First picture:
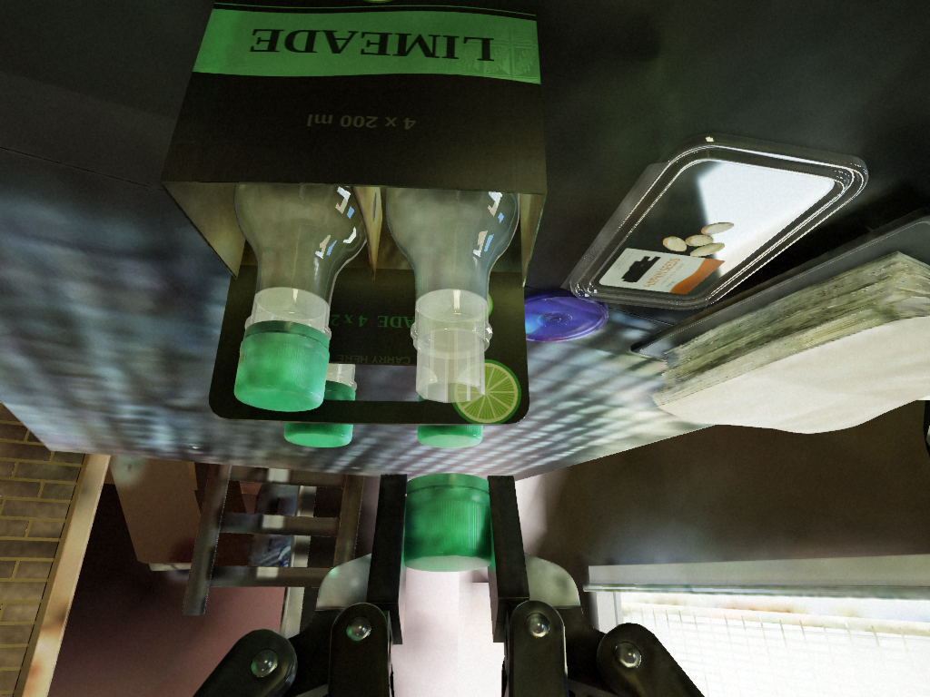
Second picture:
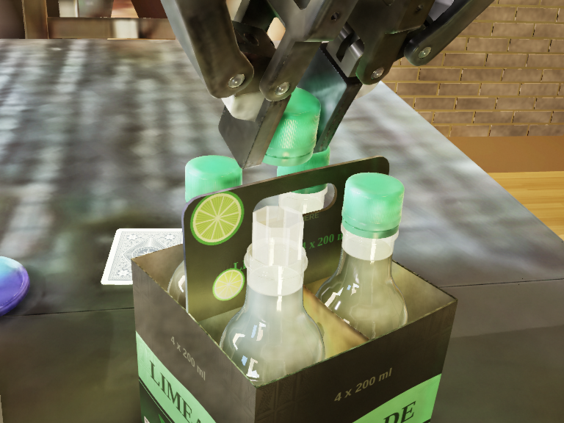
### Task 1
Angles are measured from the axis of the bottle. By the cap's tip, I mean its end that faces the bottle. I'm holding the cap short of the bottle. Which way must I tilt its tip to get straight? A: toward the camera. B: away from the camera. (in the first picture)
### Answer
A

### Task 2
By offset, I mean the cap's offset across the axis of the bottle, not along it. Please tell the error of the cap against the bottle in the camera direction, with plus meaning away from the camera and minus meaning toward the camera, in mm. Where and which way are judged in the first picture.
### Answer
+2 mm

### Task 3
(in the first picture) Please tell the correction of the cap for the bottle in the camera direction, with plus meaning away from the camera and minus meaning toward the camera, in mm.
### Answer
-2 mm
